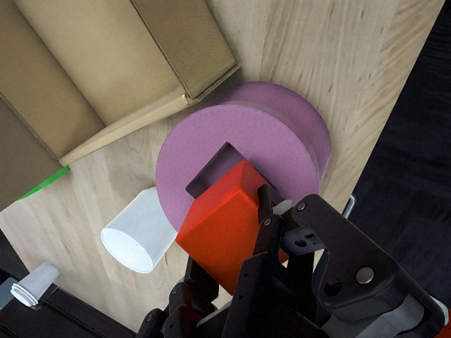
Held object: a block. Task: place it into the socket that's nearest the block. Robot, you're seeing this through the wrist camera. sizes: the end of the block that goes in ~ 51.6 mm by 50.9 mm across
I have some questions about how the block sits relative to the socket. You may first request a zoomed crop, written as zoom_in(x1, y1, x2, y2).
zoom_in(120, 90, 360, 330)
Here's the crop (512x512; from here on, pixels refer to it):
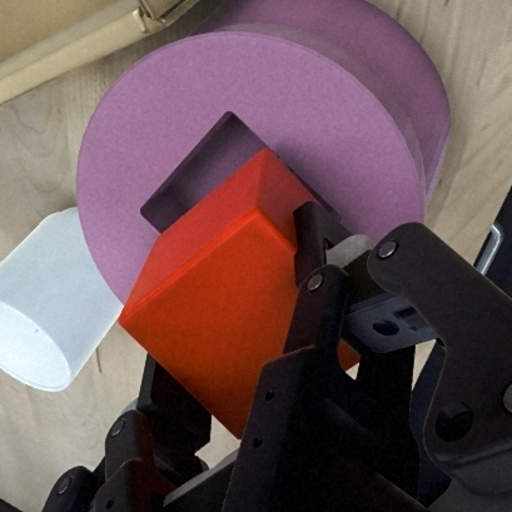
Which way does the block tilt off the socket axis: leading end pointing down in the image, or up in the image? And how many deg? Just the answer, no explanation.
1.4° up
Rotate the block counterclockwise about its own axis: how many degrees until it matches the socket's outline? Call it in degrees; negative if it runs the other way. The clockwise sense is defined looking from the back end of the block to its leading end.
6.9
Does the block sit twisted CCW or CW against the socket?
It sits twisted 6.9° CW.
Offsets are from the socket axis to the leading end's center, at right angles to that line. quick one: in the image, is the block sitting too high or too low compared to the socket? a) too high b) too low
b
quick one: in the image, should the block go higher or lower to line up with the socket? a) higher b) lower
a
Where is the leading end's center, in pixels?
(260,246)
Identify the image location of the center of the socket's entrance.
(235,214)
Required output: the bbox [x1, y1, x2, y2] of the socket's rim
[137, 108, 344, 311]
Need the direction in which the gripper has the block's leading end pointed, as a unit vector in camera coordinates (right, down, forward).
[0.11, -0.32, 0.94]
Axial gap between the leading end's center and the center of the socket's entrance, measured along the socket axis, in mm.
7.6 mm
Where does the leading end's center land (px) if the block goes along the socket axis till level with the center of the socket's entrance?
(265,237)
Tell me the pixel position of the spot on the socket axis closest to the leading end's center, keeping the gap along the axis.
(229,222)
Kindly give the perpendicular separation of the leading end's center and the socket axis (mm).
13.1
